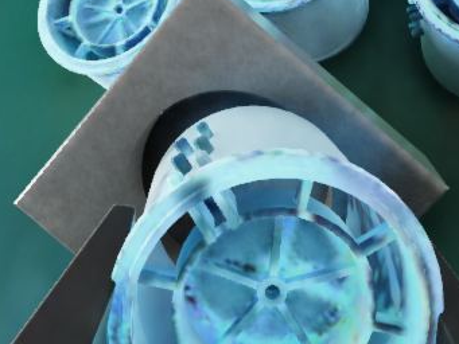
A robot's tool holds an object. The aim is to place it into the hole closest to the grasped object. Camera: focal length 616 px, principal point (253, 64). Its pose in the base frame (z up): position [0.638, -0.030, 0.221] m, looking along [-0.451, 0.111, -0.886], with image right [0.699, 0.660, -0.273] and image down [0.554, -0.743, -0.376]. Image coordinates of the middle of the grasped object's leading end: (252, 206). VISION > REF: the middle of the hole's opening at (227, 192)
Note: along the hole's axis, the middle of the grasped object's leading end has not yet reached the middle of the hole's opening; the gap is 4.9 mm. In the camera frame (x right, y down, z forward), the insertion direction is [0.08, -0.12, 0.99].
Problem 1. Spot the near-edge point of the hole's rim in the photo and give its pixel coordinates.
(256, 94)

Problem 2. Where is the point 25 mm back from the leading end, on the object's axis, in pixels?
(261, 246)

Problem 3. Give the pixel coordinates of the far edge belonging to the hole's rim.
(199, 286)

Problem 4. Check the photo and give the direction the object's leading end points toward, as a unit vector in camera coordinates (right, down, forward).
[-0.08, -0.11, 0.99]

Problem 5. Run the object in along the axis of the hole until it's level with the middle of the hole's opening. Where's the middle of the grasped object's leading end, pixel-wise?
(253, 199)

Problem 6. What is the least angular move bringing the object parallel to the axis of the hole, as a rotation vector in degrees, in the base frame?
[5, -6, -5]

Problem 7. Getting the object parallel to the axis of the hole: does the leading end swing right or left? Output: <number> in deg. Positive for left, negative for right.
-9

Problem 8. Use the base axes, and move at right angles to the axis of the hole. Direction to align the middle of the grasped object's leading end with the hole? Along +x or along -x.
-x

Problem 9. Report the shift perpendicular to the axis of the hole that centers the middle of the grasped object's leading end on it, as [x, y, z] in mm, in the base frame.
[-5.8, -3.2, 2.2]

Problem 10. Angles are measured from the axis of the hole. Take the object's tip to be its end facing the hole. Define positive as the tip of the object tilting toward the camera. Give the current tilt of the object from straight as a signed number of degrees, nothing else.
-3

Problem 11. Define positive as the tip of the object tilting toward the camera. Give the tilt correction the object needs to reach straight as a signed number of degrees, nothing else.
3
